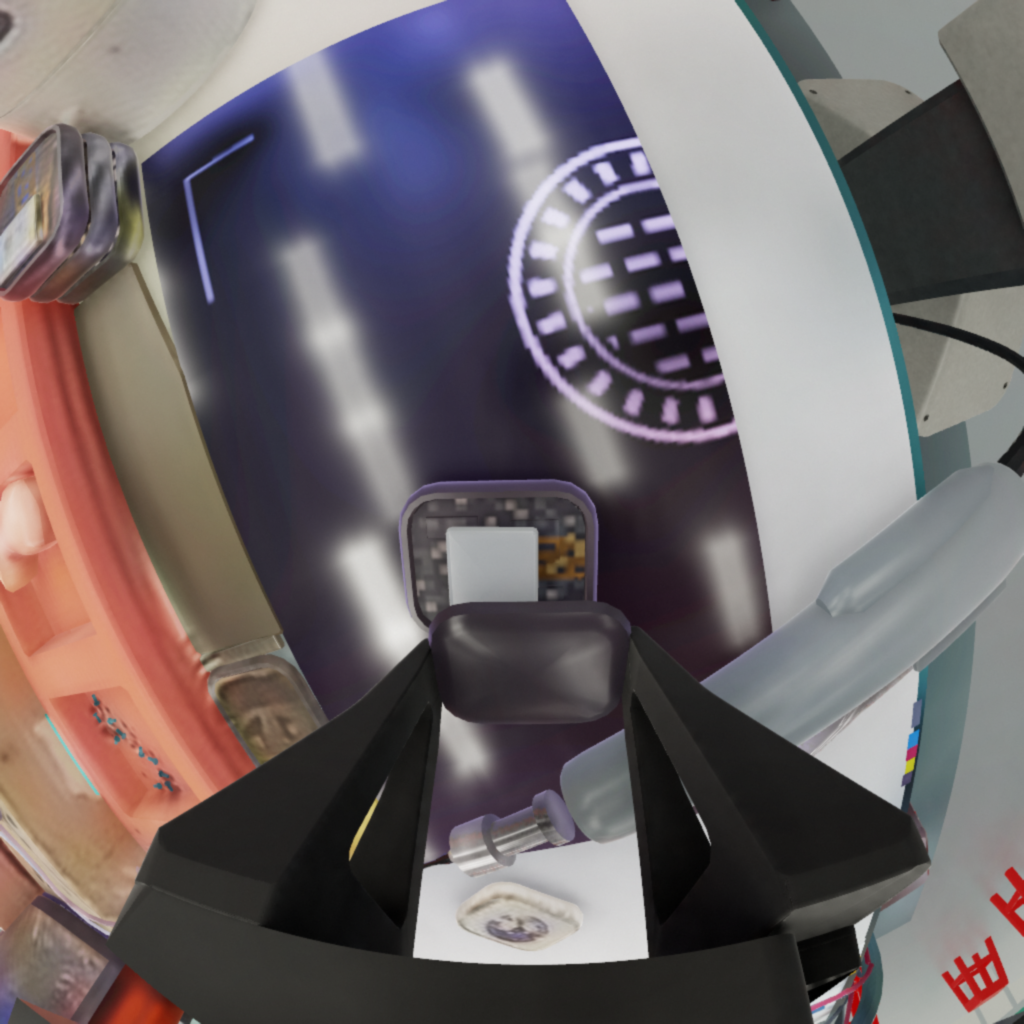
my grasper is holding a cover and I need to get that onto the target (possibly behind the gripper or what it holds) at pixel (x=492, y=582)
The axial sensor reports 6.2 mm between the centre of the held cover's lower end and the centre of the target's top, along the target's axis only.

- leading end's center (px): (530, 664)
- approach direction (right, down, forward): [0.06, -0.24, 0.97]
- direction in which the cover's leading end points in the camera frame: [0.03, -0.45, 0.89]
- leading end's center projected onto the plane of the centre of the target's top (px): (531, 650)
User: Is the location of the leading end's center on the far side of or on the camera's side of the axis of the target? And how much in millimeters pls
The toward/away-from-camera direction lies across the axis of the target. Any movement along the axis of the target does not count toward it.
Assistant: 16 mm to the far side
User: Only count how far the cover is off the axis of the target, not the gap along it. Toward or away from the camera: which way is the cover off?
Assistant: Away from the camera
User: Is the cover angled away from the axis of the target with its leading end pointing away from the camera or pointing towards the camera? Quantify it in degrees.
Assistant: 13° towards
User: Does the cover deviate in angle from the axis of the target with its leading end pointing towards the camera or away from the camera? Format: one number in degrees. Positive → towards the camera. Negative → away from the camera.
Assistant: 13
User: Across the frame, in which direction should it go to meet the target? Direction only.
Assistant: left
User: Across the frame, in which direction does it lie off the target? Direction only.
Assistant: right
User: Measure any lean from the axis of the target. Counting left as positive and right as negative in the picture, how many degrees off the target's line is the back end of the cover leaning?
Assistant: -3°
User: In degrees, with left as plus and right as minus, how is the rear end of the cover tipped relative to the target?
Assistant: -3°
